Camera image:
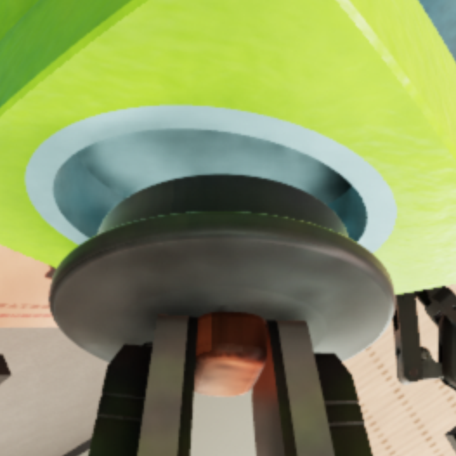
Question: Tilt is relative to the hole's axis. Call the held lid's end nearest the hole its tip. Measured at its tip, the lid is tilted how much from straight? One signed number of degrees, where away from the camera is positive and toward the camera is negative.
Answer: +10°
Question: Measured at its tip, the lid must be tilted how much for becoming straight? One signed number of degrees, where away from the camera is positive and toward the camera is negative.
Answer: -10°
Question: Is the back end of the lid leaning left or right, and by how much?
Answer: Right, 4°
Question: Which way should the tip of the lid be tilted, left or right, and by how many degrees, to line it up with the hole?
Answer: Right, 4 degrees
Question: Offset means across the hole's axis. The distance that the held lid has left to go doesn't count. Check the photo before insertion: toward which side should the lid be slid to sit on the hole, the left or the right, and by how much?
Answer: The left, 3.6 mm
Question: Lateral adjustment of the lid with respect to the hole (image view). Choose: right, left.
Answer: Left
